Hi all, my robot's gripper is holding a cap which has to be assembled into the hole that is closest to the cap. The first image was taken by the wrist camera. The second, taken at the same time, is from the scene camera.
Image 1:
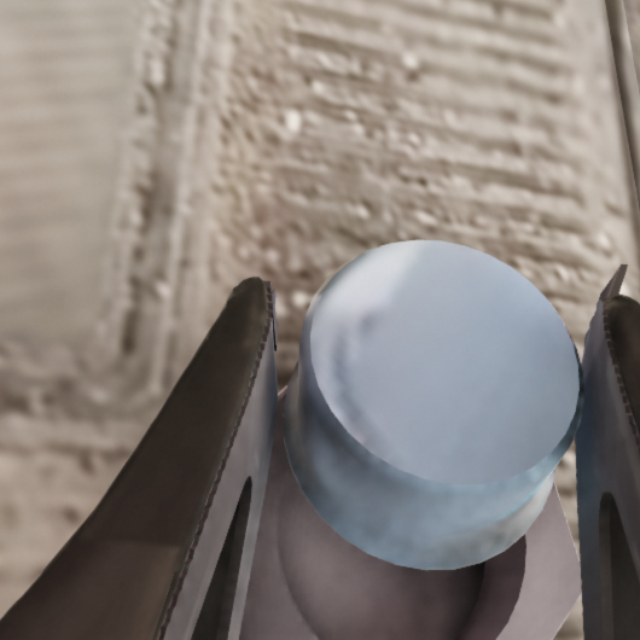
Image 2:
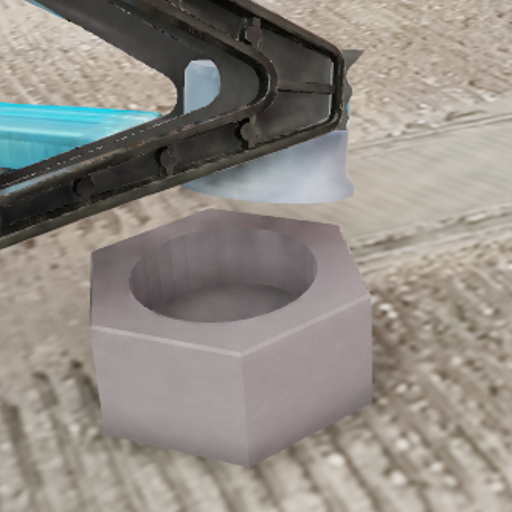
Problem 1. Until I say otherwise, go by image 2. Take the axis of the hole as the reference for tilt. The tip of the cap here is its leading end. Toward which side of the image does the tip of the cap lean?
Left

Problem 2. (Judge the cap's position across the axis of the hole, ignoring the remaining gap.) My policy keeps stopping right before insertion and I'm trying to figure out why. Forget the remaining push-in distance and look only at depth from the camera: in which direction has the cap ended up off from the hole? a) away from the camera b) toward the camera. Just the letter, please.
a

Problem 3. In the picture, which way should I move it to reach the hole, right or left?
left

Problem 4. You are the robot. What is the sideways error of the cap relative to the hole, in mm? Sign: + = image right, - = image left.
+8.7 mm

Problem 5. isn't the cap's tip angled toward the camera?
yes

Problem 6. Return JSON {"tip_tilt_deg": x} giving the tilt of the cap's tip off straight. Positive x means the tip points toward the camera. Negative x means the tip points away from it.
{"tip_tilt_deg": 14.3}

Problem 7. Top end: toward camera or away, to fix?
toward
